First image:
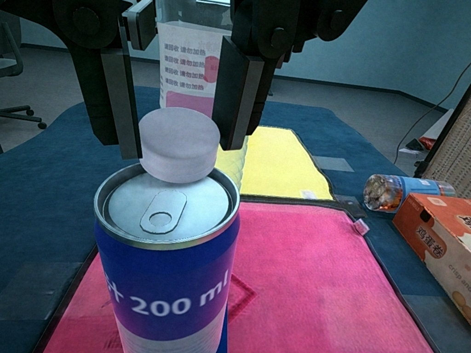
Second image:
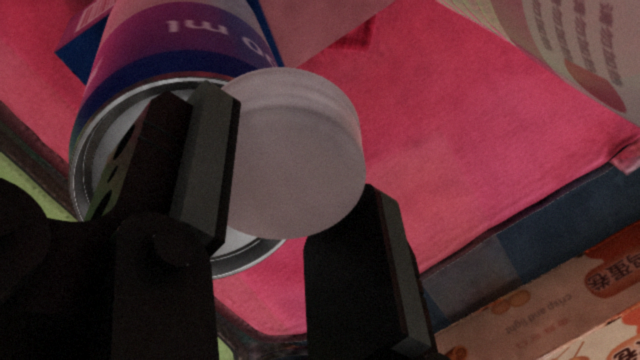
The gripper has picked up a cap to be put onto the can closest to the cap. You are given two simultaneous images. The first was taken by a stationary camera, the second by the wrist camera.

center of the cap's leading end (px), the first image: (178, 155)
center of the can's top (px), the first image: (171, 196)
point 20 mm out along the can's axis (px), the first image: (171, 148)
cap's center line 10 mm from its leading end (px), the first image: (180, 137)
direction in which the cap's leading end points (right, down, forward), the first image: [-0.21, 0.69, 0.70]
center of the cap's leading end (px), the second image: (281, 135)
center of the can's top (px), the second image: (195, 183)
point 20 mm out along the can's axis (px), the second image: (199, 235)
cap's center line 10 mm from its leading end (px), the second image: (281, 167)
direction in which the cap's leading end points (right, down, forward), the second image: [-0.05, -0.66, 0.75]
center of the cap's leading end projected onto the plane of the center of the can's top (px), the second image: (276, 123)
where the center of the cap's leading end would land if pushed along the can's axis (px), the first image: (178, 167)
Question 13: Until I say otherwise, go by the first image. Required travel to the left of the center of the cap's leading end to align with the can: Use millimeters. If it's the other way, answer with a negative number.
2.9
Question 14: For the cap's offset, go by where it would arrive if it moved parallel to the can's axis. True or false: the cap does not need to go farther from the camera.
True
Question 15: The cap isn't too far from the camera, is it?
Yes, it is.
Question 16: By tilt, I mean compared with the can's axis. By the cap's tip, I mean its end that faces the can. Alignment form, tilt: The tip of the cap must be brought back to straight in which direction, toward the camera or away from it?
The tip must be brought back 14° toward the camera.
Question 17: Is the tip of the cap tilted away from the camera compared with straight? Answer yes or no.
yes
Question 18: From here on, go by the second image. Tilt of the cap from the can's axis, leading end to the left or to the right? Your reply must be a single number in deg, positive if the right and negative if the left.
10
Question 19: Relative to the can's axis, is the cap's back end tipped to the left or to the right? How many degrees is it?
left, 10°
